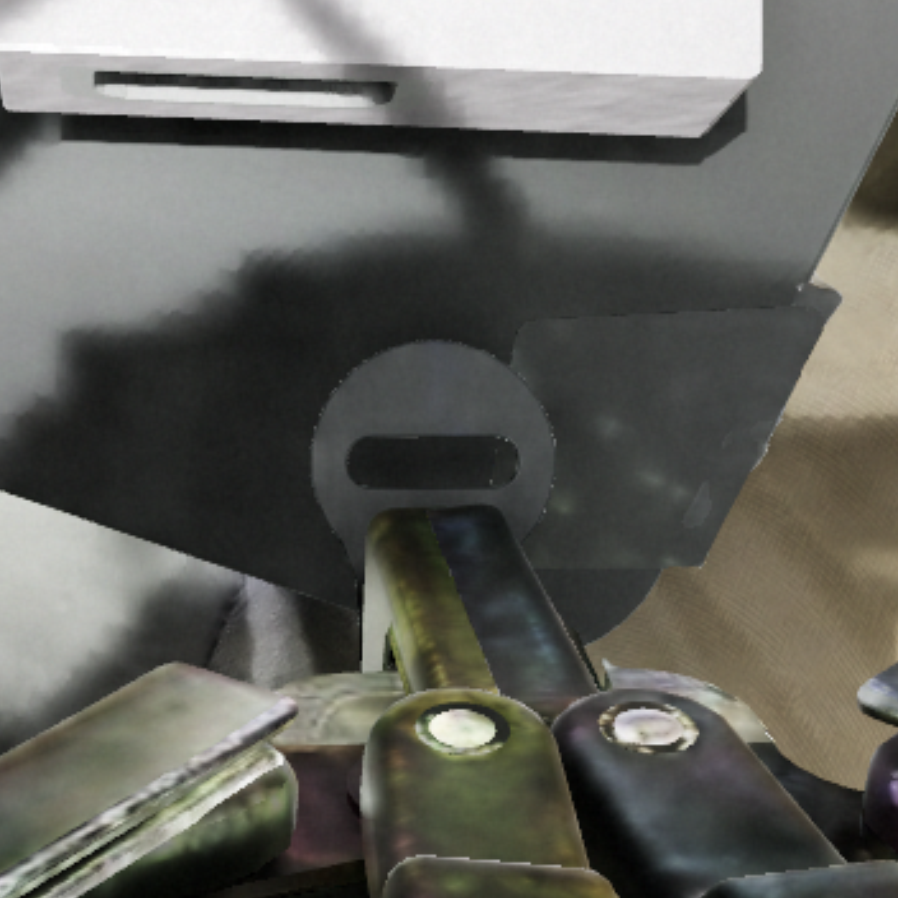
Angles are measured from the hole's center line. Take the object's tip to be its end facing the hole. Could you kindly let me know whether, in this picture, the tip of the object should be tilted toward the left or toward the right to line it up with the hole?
The tip should be tilted toward the right.
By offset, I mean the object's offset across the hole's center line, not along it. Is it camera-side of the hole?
No.
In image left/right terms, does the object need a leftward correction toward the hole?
Yes
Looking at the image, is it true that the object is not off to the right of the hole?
No
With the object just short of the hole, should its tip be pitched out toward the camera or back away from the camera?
Back away from the camera
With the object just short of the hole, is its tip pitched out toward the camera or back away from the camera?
Out toward the camera
